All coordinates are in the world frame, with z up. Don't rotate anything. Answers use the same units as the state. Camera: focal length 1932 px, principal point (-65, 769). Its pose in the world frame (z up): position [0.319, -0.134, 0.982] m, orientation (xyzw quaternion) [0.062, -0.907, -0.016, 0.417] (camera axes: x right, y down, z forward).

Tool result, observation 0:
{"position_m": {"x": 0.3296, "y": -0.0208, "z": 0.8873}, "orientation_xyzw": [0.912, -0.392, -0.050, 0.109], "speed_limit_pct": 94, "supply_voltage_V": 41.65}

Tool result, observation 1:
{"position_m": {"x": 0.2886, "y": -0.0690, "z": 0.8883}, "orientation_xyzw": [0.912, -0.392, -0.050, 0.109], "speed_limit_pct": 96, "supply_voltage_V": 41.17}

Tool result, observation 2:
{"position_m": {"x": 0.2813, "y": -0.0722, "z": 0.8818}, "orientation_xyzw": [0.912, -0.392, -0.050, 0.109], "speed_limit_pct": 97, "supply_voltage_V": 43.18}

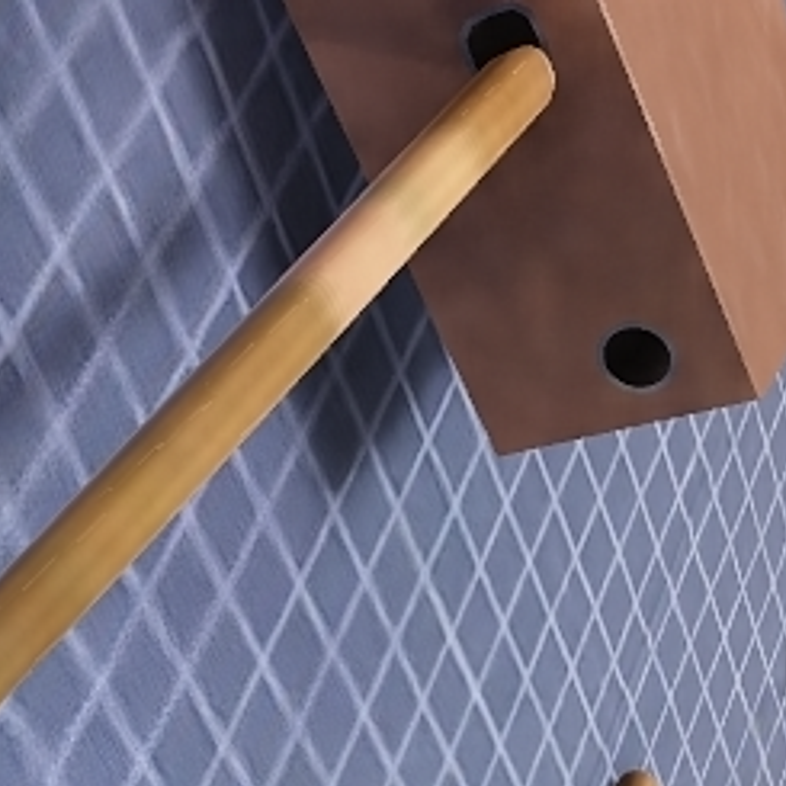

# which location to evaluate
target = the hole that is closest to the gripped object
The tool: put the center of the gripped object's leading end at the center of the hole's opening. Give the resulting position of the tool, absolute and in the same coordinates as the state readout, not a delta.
{"x": 0.2788, "y": -0.0763, "z": 0.8774}
